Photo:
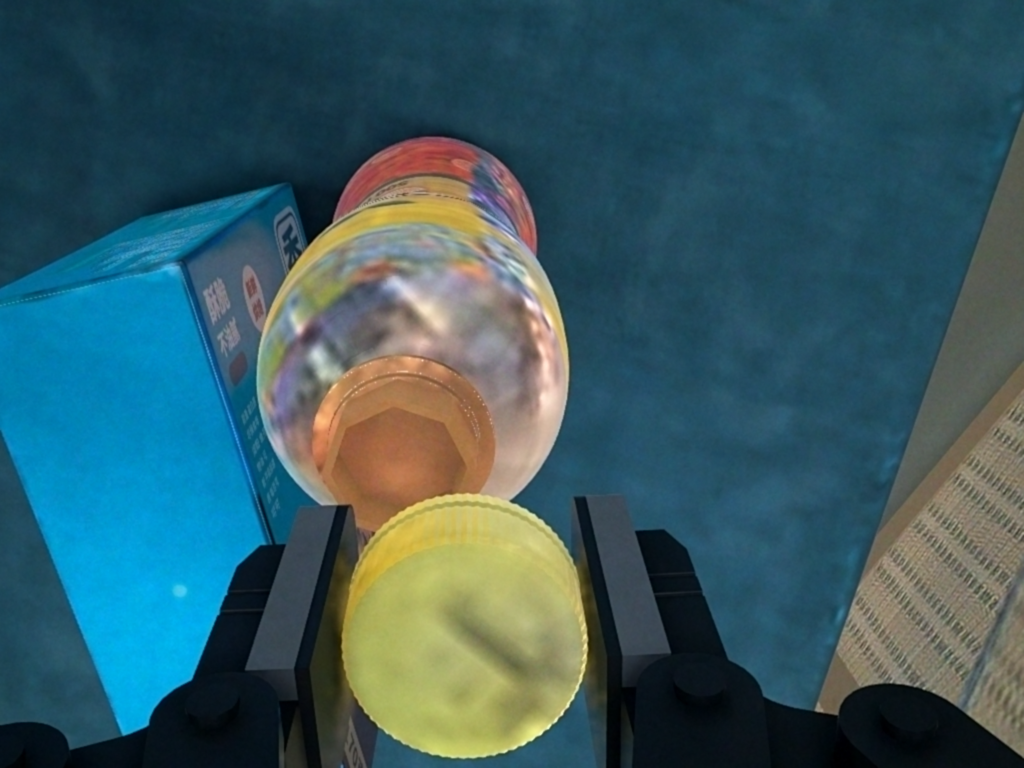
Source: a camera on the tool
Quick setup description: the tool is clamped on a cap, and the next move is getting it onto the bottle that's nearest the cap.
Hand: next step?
Tilt the cap's tail end 3° further from the camera, pivoting on its leading end. Shift the cap 12 mm to the left and 2 mm nearer to the camera. Then guide it straight on.
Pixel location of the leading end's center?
(465, 601)
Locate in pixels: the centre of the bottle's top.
(398, 470)
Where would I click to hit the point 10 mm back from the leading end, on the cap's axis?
(463, 637)
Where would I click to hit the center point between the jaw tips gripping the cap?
(465, 585)
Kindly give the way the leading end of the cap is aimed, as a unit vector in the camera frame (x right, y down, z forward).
[-0.02, -0.25, 0.97]
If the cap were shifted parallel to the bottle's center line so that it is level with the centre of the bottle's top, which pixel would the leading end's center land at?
(470, 493)
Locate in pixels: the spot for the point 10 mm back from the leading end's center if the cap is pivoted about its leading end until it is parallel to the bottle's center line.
(464, 641)
